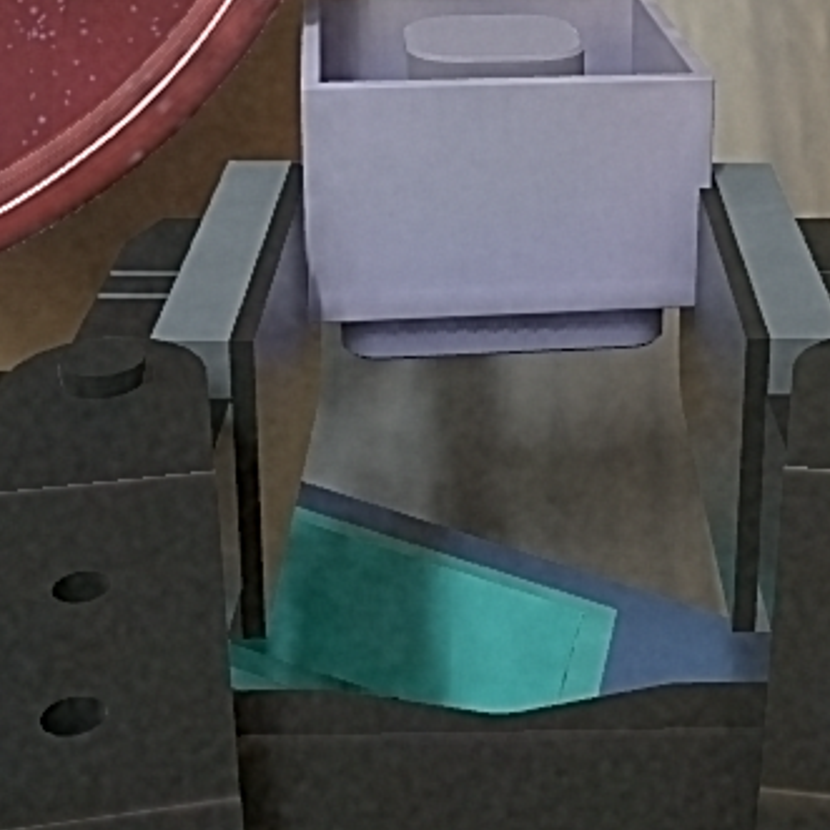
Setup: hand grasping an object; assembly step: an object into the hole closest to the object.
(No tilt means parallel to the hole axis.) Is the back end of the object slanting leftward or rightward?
It slants leftward.

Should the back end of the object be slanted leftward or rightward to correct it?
It should be slanted rightward.

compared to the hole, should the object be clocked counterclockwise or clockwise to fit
clockwise

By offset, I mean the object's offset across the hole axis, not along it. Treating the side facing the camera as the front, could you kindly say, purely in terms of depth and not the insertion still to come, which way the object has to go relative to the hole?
Toward the front

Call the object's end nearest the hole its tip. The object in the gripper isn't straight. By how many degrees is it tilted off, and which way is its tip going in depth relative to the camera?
9.3°, tip away from the camera

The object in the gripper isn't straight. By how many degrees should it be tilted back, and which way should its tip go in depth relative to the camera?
9.3°, tip toward the camera

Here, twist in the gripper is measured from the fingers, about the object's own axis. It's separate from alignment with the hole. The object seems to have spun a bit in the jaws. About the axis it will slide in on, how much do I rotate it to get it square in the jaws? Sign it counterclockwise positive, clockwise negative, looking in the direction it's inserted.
-5.6°
